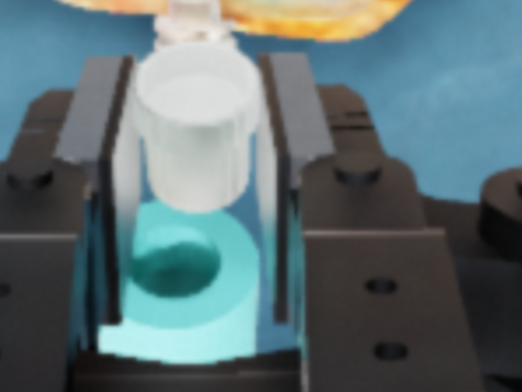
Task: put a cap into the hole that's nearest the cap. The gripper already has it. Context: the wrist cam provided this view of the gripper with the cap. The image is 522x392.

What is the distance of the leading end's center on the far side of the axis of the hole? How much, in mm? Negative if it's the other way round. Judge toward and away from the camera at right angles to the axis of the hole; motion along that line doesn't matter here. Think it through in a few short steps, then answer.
Leading end at (198, 176), hole at (173, 261)
Gap along the axis ≈ 23.4 mm
Pushed straight in, it lands at (199, 274)
Its miss has a component of 13.3 px towards the camera
Scale that way ≈ 4.84 px/mm
Offset = 13.3 / 4.84 = 2.7 mm
Final answer: -2.7

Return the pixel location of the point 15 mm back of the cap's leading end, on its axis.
(196, 102)

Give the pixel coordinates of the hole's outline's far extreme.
(173, 225)

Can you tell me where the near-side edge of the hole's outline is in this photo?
(173, 299)

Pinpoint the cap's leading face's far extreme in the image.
(197, 141)

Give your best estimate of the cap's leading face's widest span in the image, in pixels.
102 px

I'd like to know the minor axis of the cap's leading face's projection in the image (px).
73 px

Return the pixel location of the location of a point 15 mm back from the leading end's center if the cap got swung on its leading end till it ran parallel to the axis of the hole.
(198, 102)
